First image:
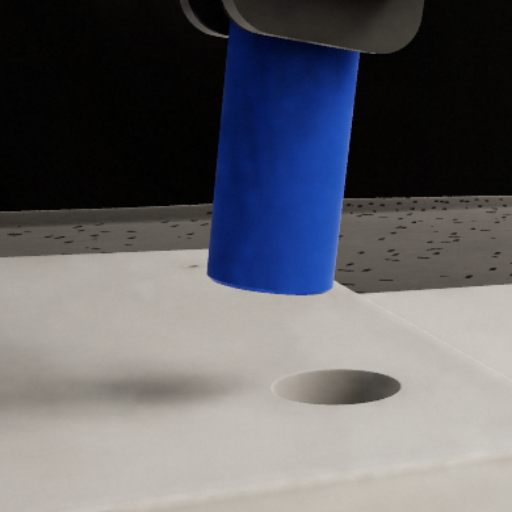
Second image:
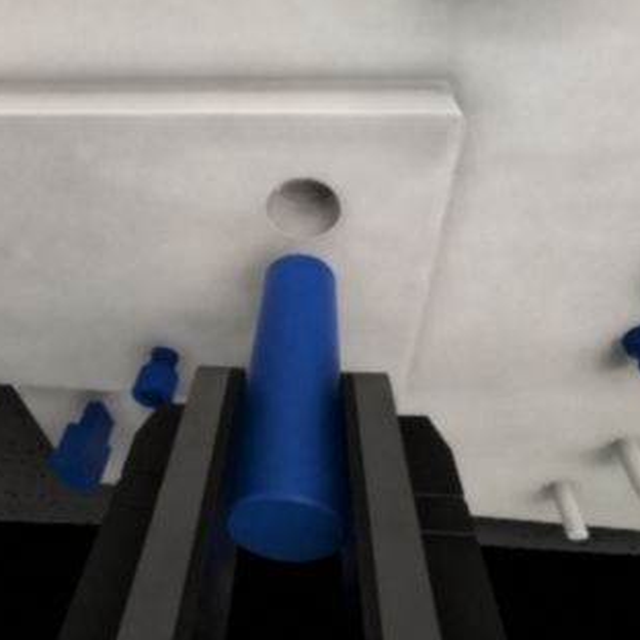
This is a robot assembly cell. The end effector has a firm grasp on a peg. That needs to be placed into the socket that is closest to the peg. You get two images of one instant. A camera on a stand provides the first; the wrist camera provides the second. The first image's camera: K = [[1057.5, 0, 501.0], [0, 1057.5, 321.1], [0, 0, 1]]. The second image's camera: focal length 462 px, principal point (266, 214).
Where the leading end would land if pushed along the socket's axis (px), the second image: (302, 239)
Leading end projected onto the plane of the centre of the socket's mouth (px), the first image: (271, 391)
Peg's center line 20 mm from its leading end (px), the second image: (295, 353)
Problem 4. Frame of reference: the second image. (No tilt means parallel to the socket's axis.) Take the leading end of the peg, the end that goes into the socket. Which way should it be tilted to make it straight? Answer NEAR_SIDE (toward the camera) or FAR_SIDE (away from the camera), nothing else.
NEAR_SIDE
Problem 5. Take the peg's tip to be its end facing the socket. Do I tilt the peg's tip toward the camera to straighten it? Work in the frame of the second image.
Yes.
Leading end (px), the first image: (270, 283)
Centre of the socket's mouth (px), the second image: (302, 210)
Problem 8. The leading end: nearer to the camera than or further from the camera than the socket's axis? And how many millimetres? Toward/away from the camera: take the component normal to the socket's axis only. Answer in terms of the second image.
8.7 mm further
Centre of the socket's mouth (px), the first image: (336, 385)
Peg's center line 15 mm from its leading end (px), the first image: (282, 165)
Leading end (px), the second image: (299, 282)
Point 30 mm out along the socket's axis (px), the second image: (296, 311)
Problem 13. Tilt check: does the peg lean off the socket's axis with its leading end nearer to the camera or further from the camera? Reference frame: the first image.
Nearer
